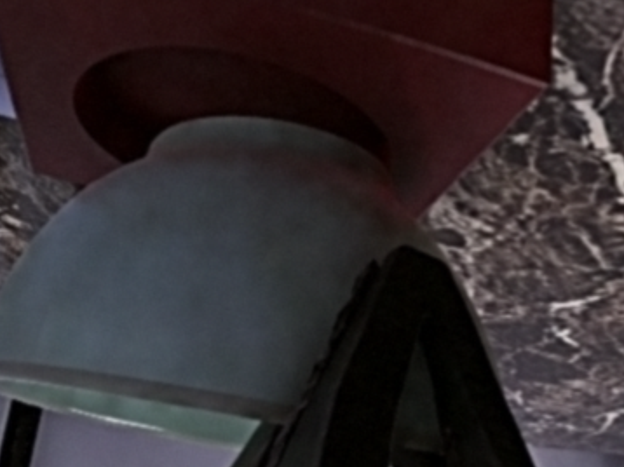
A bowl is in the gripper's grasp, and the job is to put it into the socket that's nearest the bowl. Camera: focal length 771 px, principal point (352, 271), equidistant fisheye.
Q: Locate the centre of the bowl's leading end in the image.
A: (270, 171)
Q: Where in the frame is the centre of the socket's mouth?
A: (229, 141)
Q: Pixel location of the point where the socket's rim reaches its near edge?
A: (246, 52)
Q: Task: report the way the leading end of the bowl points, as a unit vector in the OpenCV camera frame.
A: [0.12, -0.95, 0.28]
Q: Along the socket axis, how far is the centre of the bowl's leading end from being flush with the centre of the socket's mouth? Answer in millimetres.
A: 3.2 mm
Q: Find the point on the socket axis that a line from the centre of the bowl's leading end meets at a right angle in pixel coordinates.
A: (226, 153)
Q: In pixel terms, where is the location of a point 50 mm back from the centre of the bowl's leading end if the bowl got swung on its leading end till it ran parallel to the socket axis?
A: (225, 378)
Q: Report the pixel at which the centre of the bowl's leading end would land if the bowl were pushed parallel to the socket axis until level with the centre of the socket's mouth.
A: (273, 159)
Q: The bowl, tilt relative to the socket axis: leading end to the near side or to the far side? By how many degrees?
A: Near side, 3°
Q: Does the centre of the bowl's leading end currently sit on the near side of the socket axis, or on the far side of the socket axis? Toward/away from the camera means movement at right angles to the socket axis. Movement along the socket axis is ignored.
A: Far side
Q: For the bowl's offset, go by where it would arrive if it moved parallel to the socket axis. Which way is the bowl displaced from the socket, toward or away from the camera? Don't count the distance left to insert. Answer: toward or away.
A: away
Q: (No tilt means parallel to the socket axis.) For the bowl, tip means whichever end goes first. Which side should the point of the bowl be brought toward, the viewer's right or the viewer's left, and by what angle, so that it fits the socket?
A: The viewer's right, 3°
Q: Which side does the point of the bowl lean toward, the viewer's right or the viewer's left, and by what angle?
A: The viewer's left, 3°
